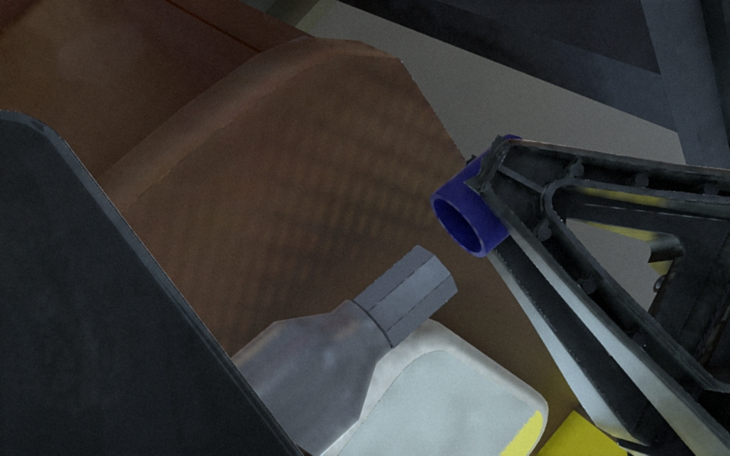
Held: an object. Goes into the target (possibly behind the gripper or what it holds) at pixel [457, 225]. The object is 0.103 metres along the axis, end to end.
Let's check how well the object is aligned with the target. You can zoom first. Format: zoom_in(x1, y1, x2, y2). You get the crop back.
zoom_in(270, 146, 580, 456)
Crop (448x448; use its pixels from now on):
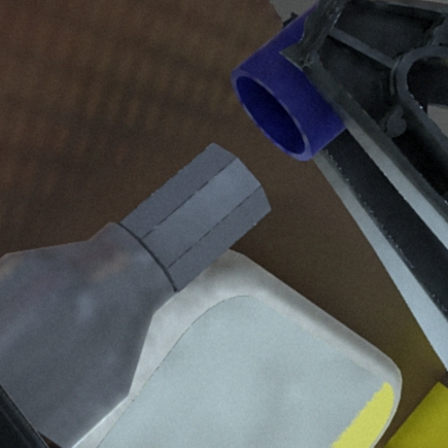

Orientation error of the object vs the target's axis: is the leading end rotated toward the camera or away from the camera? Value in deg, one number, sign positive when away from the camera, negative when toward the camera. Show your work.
If it were straight, the object would be seen about 76° from end-on
It's seen about 72° from end-on
Its tail end leans 76 - 72 = 4° toward the camera, so its leading end points away from the camera
Answer: 4

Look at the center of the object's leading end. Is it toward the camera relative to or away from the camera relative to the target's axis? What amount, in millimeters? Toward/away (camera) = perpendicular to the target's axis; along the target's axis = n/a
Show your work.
Leading end at (237, 179), target at (270, 115)
Gap along the axis ≈ 11.2 mm
Pushed straight in, it lands at (293, 132)
Its miss has a component of 6.7 px toward the camera
Scale that way ≈ 2.02 px/mm
Offset = 6.7 / 2.02 = 3.3 mm
Answer: Toward, 3.3 mm

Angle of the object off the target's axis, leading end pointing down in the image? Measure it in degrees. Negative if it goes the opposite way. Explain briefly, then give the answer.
Leading end at (237, 179)
30 mm back along its center line: (83, 314)
If it were straight, that would be at (79, 311)
The difference has a component of 4.5 px down in the image
At about 7.18 px/mm, that's 4.5 / 7.18 = 0.6 mm
Its tail end leans asin(0.6 / 30) = 1° that way, so its leading end points up in the image
Answer: -1

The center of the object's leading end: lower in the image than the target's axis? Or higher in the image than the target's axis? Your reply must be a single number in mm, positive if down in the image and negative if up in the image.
4.3

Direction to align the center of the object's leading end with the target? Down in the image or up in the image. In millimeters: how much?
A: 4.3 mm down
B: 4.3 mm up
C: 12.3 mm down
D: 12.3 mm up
B
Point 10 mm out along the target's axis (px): (221, 155)
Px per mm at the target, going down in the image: 6.6
